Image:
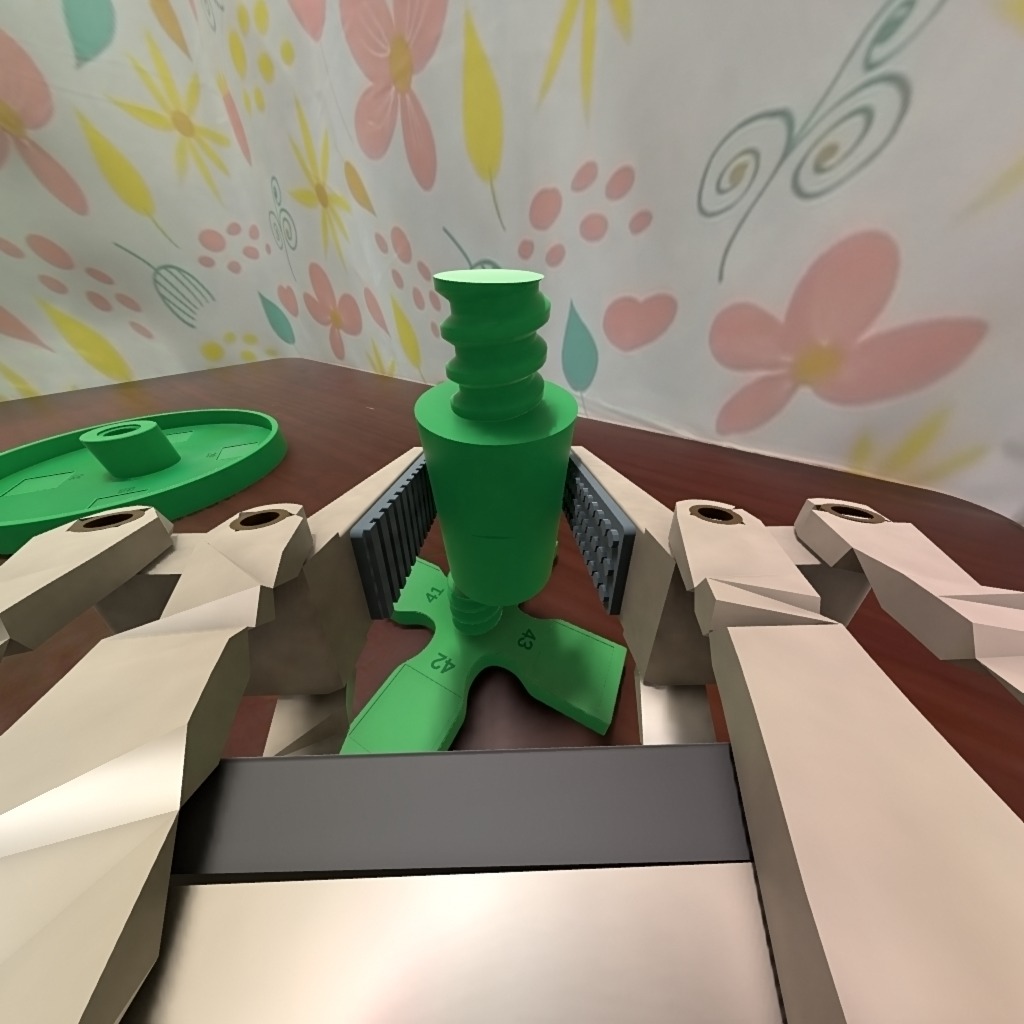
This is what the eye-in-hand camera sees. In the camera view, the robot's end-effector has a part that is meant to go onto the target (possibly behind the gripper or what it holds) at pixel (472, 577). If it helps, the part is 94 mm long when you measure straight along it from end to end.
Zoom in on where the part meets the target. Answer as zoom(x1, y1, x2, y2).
zoom(340, 340, 630, 630)
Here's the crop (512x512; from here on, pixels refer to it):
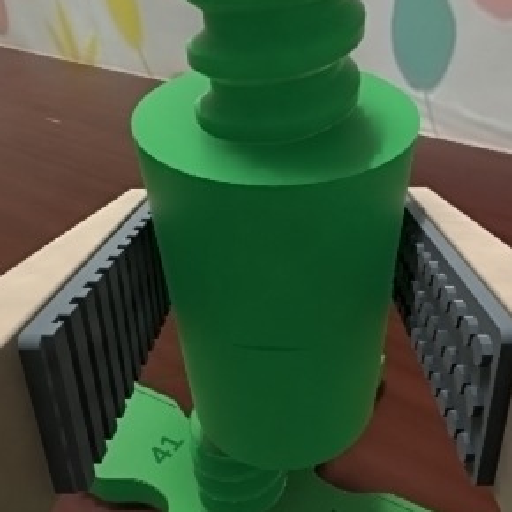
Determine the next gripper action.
Swing the part's top 6° farther from the camera, pivoting on its bottom. Shift the part 12 mm left and 2 mm closer to the camera. Then guide it straight on.
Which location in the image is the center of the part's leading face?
(284,388)
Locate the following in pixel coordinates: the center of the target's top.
(234,418)
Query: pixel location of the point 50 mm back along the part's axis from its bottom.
(279,207)
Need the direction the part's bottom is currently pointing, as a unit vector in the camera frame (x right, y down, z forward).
[-0.01, 0.72, 0.69]
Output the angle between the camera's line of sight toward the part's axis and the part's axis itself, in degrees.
37°
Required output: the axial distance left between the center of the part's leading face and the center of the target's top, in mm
7 mm
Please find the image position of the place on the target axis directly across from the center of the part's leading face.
(232,398)
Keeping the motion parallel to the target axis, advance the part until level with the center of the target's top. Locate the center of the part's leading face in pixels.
(285,408)
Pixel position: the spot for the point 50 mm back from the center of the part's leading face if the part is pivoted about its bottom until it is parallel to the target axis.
(281,191)
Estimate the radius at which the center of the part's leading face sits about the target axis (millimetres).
12 mm
